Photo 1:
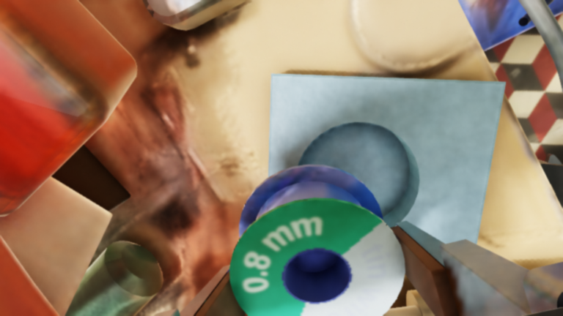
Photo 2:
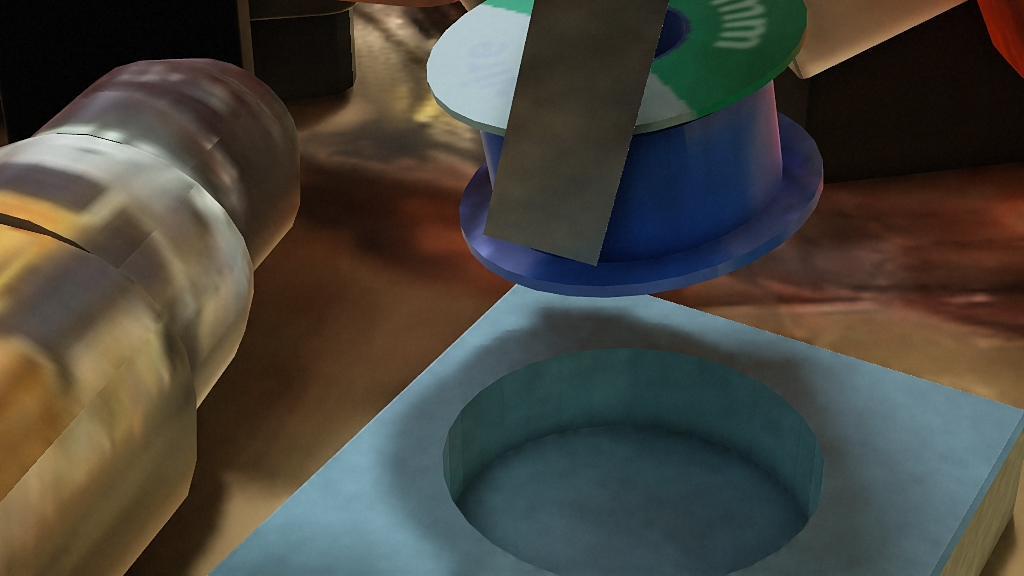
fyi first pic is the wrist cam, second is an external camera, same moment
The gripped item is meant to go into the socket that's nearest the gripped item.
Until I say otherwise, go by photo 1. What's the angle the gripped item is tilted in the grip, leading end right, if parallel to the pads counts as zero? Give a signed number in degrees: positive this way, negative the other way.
0
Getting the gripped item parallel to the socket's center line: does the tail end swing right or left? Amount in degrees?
Left, 3°
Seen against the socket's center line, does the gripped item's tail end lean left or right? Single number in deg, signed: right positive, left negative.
3
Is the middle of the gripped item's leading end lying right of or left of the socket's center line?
Left
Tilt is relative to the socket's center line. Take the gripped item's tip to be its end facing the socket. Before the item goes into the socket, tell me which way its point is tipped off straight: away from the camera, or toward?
Toward
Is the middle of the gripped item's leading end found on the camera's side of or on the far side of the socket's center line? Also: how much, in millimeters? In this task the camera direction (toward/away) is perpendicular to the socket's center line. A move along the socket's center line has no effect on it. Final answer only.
Far side, 5.3 mm
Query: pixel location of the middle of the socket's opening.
[356, 182]
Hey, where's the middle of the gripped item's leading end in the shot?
[310, 229]
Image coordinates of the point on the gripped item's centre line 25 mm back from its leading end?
[316, 272]
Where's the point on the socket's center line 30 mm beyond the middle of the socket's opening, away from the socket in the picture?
[365, 204]
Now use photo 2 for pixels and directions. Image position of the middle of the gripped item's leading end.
[640, 193]
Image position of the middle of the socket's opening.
[632, 457]
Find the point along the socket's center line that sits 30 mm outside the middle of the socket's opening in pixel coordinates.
[639, 294]
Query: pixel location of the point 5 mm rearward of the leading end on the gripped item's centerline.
[635, 166]
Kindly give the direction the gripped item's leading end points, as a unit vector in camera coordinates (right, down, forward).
[0.18, 0.82, 0.54]
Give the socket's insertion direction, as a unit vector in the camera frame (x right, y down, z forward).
[0.00, 0.84, 0.55]
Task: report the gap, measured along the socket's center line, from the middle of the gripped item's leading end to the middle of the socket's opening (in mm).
33.1 mm
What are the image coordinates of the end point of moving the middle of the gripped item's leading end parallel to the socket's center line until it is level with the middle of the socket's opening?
[633, 367]
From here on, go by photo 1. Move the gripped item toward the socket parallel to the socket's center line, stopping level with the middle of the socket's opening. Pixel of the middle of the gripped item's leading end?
[311, 201]
